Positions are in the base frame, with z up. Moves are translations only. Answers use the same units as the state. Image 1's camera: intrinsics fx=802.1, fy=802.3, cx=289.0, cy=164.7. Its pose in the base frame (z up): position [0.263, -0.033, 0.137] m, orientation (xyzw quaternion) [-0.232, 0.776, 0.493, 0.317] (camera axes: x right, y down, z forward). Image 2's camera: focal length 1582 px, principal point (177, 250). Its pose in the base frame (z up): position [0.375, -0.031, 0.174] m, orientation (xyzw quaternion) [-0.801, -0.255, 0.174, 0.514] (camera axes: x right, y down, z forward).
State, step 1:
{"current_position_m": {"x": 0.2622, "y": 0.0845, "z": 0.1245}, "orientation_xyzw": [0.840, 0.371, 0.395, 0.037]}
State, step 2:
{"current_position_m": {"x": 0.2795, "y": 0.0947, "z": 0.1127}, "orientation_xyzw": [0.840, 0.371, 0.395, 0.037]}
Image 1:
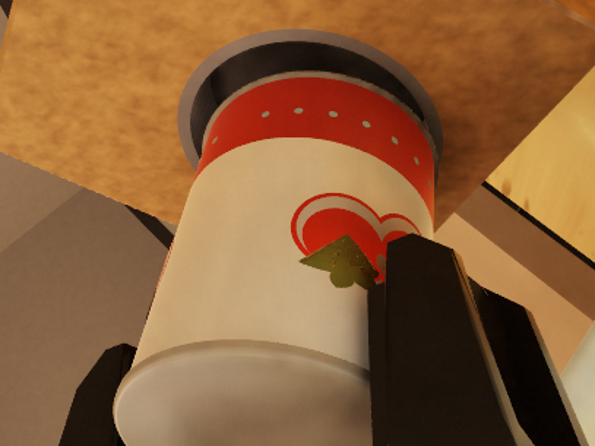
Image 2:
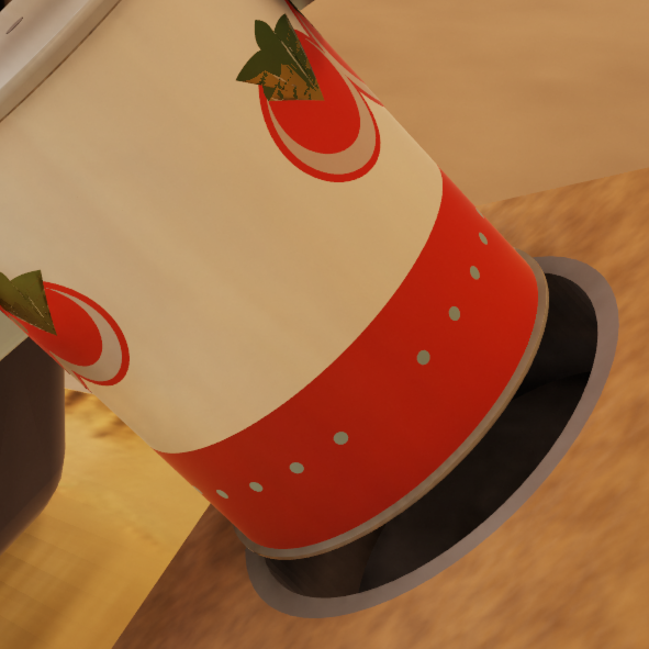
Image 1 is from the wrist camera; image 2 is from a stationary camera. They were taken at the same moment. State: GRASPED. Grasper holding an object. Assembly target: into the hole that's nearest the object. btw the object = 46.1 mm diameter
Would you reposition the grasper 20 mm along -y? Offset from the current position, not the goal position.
{"x": 0.0000, "y": -0.0200, "z": 0.0000}

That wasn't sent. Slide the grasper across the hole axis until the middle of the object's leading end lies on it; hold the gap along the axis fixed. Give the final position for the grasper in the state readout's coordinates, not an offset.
{"x": 0.2825, "y": 0.0926, "z": 0.1138}
